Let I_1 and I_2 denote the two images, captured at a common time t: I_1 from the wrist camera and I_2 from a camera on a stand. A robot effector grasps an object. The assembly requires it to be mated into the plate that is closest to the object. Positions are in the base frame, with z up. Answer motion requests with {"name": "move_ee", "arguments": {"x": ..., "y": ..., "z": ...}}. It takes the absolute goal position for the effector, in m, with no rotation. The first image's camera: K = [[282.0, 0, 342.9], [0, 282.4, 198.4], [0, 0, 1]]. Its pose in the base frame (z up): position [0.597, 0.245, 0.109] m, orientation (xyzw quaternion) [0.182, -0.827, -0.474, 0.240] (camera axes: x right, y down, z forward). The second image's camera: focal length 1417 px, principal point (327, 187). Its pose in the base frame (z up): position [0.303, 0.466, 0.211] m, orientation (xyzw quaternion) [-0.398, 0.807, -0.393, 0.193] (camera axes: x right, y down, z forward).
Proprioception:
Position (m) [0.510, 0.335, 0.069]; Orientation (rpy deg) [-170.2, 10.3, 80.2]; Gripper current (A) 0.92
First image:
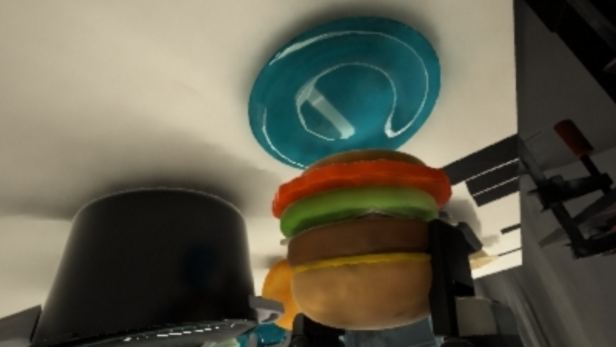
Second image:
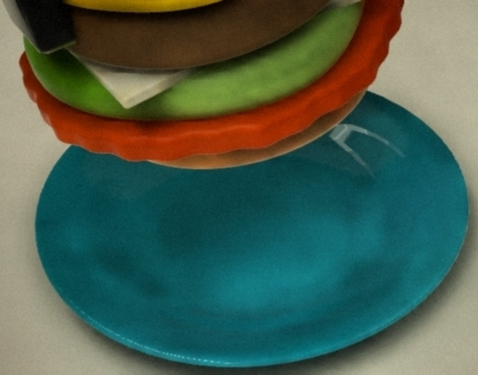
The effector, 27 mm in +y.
{"name": "move_ee", "arguments": {"x": 0.510, "y": 0.362, "z": 0.069}}
